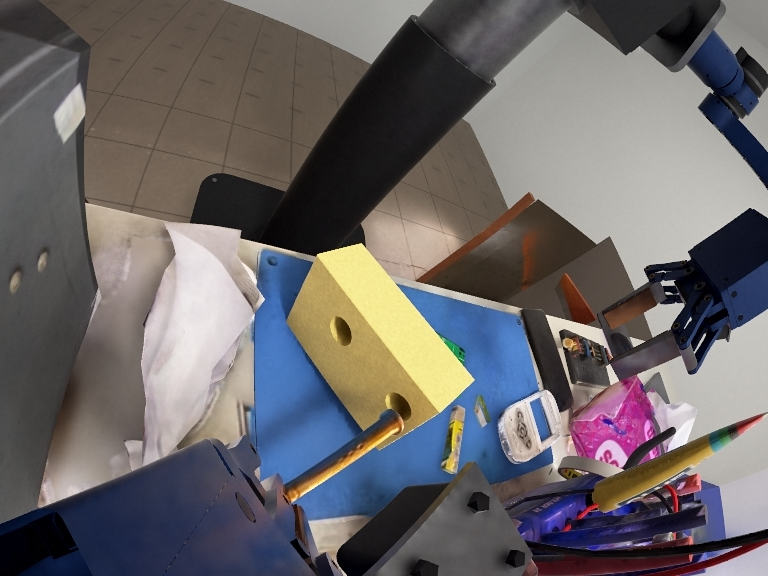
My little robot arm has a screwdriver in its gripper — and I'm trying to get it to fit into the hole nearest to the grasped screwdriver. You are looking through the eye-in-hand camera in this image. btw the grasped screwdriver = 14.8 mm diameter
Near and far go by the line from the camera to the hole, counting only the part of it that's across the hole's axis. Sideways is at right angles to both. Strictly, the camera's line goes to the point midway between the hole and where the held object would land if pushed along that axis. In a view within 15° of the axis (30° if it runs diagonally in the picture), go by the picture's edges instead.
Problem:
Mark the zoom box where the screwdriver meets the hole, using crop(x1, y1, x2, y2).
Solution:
crop(320, 360, 450, 490)
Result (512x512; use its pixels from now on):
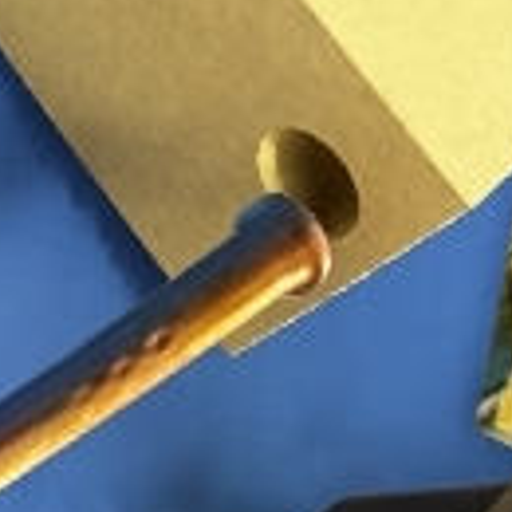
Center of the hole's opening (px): [307, 184]
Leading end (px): [303, 230]
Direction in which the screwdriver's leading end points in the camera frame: [0.73, -0.36, 0.58]
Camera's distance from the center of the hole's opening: 20.6 cm
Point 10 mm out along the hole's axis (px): [263, 218]
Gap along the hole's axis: 7.7 mm
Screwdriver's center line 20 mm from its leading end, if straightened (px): [207, 304]
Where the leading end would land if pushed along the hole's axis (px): [337, 204]
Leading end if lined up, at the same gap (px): [273, 210]

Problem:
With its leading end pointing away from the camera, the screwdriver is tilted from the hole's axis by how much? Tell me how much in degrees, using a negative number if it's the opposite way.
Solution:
-11

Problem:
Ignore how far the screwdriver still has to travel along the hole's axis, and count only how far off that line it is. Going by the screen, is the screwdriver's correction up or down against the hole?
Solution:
The correction is up on the screen.

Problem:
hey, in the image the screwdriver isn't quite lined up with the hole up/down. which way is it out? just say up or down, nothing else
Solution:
down

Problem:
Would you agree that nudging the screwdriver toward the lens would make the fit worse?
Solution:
Yes

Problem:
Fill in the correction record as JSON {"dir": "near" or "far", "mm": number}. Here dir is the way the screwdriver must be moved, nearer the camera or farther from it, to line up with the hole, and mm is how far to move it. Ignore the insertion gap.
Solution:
{"dir": "far", "mm": 2.5}
